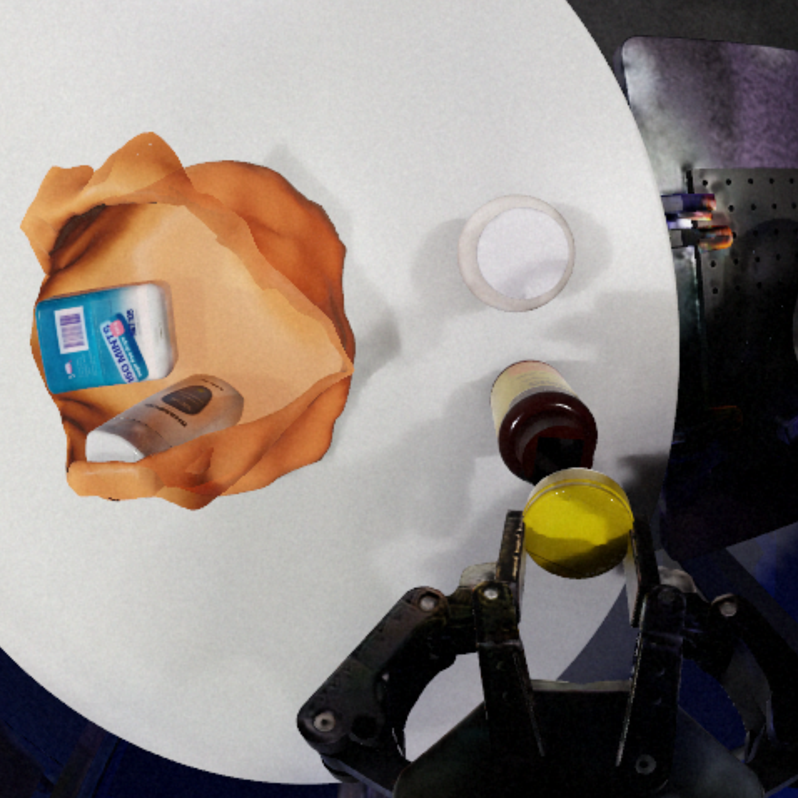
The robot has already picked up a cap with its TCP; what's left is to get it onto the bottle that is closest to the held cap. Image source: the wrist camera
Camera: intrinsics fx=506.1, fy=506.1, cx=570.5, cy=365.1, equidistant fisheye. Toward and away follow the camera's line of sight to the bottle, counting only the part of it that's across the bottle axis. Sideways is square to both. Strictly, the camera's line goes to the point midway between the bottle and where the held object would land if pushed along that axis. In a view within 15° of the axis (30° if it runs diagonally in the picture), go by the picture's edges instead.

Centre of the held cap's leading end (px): [578, 515]
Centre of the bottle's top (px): [558, 460]
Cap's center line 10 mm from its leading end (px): [577, 529]
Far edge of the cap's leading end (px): [596, 555]
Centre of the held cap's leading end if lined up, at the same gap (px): [578, 502]
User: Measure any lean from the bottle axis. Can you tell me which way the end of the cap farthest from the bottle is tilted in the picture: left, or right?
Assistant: Left
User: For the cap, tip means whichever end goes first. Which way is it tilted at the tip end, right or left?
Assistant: right
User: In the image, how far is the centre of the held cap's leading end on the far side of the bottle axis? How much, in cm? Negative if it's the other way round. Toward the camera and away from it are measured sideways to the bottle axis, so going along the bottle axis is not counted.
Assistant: +0.50
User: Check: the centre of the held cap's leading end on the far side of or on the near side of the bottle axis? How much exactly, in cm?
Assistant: 0.50 cm to the far side
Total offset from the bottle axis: 0.55 cm
